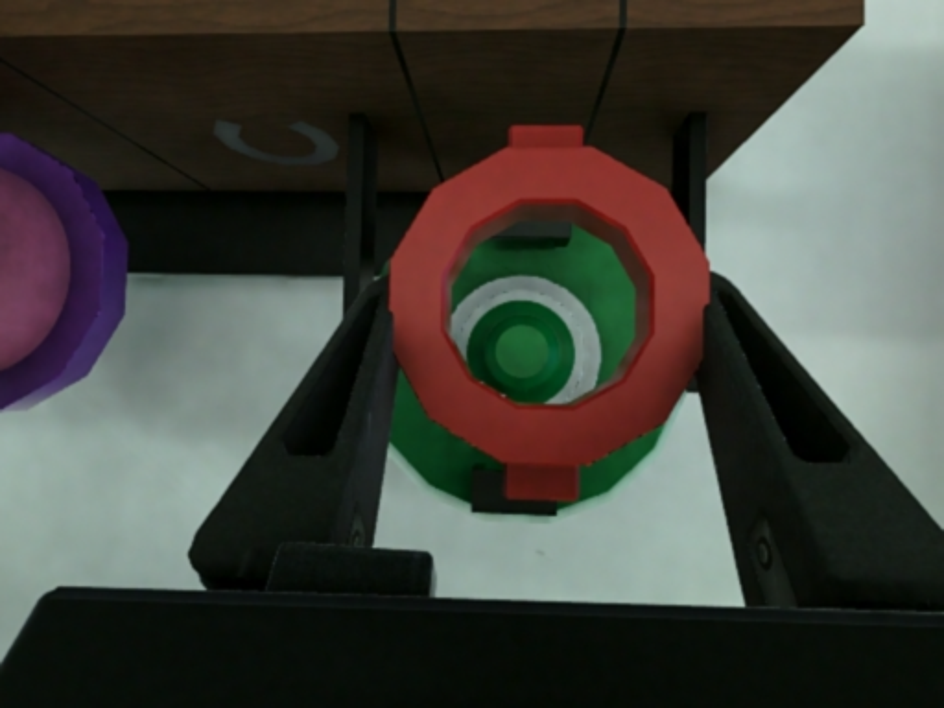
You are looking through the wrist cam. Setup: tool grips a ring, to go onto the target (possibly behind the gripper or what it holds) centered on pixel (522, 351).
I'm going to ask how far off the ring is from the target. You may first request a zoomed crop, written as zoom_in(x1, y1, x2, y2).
zoom_in(190, 0, 750, 560)
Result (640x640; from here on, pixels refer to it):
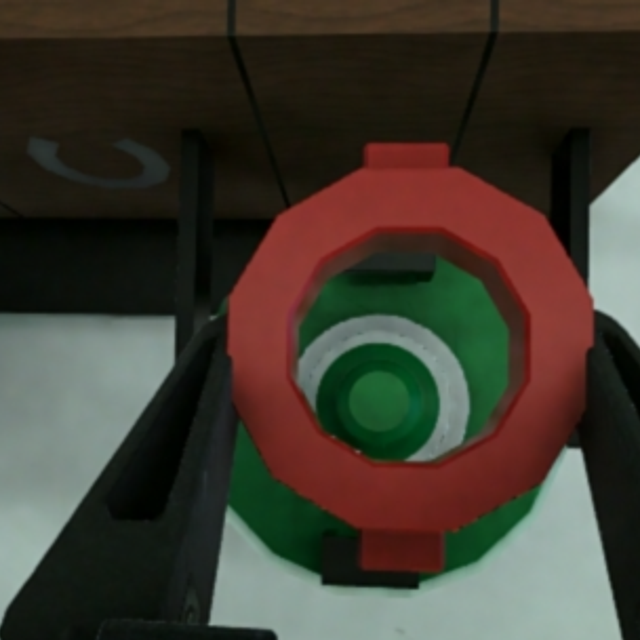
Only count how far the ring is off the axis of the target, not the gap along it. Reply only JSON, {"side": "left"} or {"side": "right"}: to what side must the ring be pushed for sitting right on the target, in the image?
{"side": "left"}
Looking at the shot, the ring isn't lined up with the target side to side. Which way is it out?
Right
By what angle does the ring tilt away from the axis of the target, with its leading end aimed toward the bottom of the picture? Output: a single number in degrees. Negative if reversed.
0
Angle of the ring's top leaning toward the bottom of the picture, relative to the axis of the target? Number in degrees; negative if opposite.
0
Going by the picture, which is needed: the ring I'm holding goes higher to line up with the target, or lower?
lower
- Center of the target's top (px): (379, 401)
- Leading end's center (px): (402, 356)
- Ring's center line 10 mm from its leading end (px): (405, 349)
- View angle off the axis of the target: 3 degrees
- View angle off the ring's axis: 8 degrees
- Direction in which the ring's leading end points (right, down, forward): [0.06, 0.05, 1.00]
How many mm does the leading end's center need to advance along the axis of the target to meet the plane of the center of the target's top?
Can't tell exactly when looking along the axis: about 14 to 30 mm. A side view would settle it.
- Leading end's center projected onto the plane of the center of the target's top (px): (395, 369)
